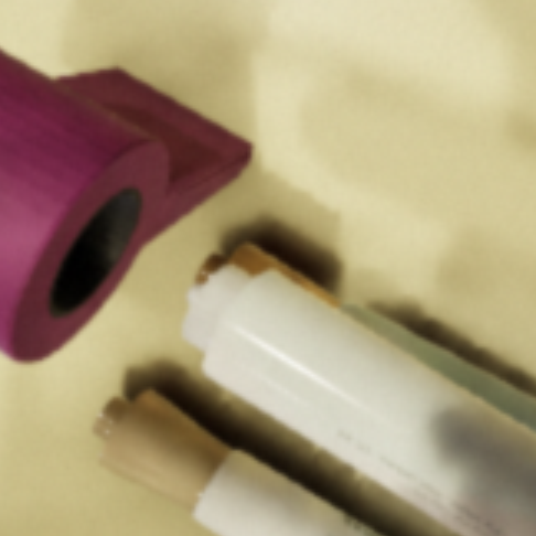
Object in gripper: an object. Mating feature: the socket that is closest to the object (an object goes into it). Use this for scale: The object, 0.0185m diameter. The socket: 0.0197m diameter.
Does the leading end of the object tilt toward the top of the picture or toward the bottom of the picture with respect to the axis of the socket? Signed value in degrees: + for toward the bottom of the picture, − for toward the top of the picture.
-2
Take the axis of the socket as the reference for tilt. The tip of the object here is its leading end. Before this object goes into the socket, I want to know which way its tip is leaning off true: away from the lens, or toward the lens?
Away from the lens
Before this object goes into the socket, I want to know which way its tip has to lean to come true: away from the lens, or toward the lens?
Toward the lens
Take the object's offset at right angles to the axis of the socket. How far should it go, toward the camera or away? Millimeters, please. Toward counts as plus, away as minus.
+6.8 mm
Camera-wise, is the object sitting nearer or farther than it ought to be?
farther
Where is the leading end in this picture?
(189, 289)
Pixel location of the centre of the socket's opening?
(97, 252)
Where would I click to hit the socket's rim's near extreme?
(76, 241)
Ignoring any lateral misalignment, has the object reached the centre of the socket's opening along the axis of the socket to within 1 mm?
No
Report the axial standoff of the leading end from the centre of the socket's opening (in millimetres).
12.8 mm
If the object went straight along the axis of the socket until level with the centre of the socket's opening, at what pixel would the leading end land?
(117, 247)
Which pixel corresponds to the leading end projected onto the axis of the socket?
(173, 297)
